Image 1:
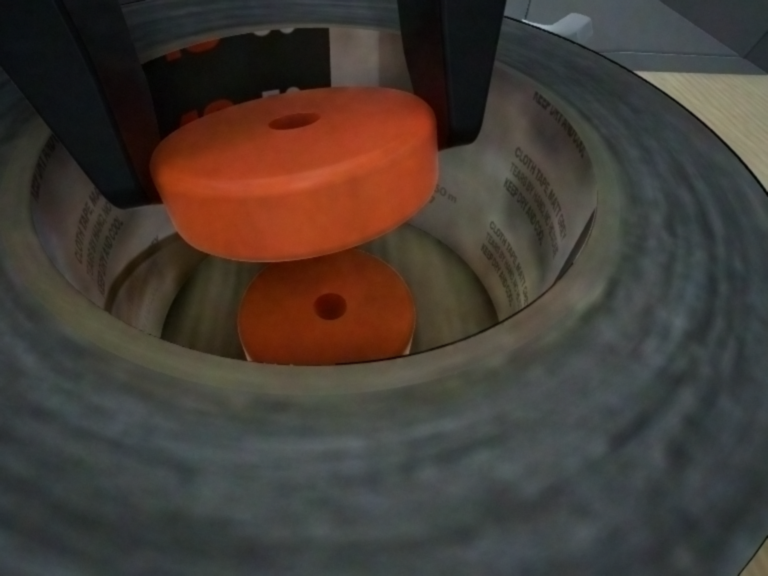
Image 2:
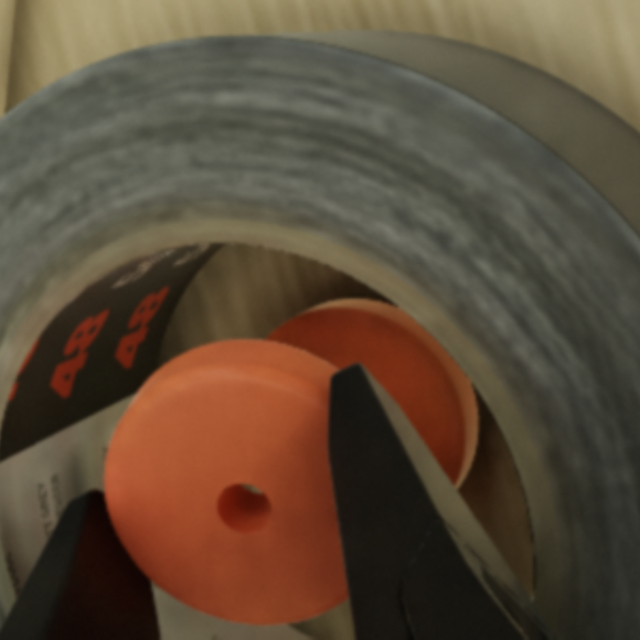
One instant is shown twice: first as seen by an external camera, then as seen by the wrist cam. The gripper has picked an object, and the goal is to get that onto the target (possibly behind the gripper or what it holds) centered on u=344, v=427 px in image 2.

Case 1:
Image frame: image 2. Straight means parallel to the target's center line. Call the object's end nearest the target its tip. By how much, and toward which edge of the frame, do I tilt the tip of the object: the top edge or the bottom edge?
9° toward the bottom edge
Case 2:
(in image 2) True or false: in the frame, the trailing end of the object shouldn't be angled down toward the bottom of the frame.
True
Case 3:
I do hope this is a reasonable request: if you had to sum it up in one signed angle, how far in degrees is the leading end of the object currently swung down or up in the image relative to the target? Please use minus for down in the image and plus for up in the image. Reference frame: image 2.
+9°
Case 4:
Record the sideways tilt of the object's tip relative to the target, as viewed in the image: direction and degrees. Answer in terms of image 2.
Left, 13°
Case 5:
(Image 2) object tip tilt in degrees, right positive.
-13
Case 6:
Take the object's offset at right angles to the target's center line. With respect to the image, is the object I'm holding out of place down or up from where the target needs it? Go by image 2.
up
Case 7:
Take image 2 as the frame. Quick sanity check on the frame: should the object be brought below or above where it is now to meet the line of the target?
Below
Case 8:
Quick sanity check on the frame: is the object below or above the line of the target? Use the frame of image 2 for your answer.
Above
